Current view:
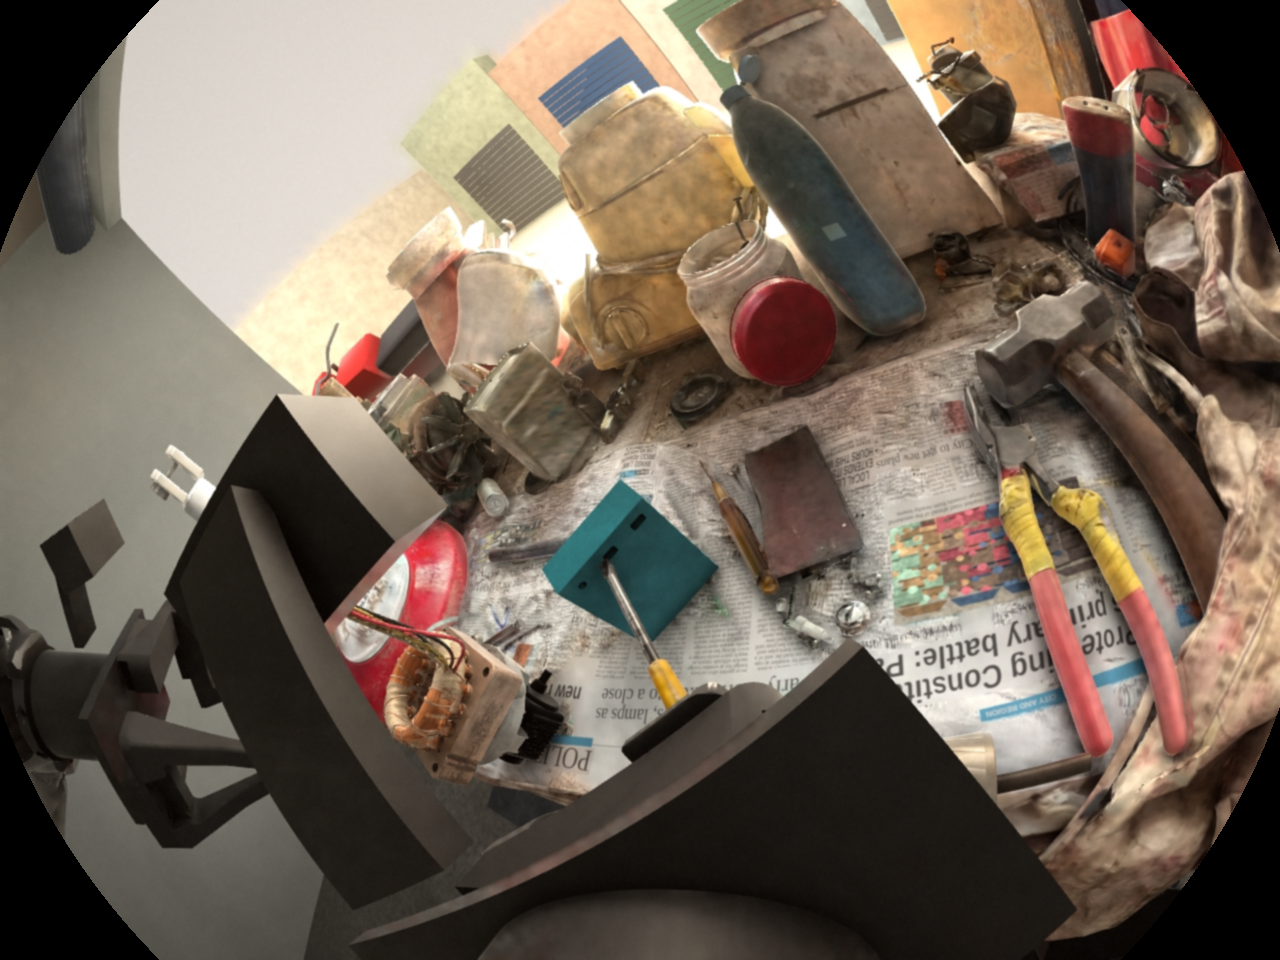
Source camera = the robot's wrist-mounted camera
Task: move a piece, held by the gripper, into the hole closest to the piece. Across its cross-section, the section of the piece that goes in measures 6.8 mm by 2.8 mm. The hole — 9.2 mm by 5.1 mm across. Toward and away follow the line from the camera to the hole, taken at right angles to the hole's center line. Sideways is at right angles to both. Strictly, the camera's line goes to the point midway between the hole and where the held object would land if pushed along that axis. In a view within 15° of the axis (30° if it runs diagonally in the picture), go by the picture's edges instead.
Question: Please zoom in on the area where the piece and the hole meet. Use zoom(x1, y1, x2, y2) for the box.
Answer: zoom(550, 500, 650, 600)
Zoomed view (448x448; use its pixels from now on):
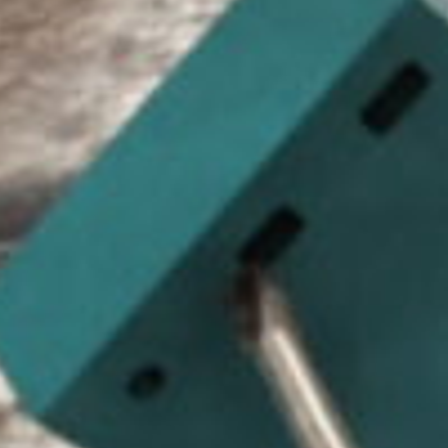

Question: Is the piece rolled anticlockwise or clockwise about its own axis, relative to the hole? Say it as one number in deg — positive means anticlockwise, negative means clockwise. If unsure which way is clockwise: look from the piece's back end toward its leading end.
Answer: -7

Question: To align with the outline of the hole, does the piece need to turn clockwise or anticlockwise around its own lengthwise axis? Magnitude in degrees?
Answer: 7° anticlockwise

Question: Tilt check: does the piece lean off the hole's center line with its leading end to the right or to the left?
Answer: Right

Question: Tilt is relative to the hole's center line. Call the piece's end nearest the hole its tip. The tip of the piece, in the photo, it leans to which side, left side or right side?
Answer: right

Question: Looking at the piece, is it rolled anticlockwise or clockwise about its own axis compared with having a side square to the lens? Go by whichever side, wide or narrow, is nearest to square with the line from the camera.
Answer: Anticlockwise

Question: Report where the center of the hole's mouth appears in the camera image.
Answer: [269, 242]

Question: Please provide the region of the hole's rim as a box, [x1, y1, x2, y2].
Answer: [228, 201, 310, 282]

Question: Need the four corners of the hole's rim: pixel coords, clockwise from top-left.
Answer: [282, 201], [310, 222], [257, 282], [228, 262]

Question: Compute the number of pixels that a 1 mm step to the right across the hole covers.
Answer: 8.8

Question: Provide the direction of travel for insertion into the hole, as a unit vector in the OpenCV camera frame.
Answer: [-0.48, -0.36, 0.80]

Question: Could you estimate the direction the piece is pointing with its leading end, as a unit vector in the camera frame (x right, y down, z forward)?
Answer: [-0.37, -0.43, 0.82]

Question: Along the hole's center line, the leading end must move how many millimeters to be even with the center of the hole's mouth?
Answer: 1.9 mm

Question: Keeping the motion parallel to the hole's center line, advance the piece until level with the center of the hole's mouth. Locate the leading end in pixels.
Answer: [232, 266]
